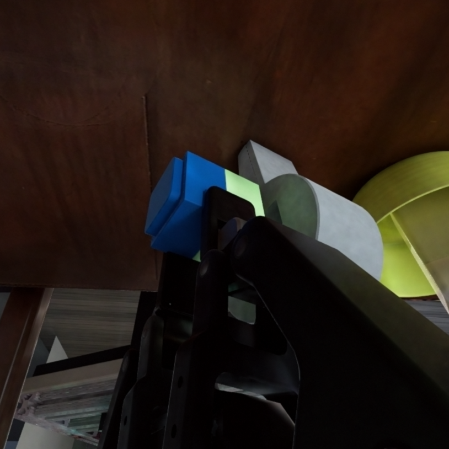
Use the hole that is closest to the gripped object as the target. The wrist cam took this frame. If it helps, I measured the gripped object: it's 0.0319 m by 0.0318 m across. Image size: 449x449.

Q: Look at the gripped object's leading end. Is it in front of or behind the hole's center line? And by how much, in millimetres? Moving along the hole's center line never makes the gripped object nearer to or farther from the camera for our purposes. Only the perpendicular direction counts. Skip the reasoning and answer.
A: behind, 3 mm
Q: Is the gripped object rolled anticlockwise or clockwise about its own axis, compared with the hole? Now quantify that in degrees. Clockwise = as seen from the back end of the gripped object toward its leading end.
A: clockwise, 1 degree
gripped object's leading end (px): (242, 228)
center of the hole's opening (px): (260, 244)
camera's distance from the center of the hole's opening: 15.2 cm
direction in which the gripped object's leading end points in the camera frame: [0.87, 0.34, 0.35]
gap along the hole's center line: 10 mm
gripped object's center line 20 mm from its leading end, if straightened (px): (205, 213)
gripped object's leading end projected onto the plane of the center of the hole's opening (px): (260, 236)
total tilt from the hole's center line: 1 degree
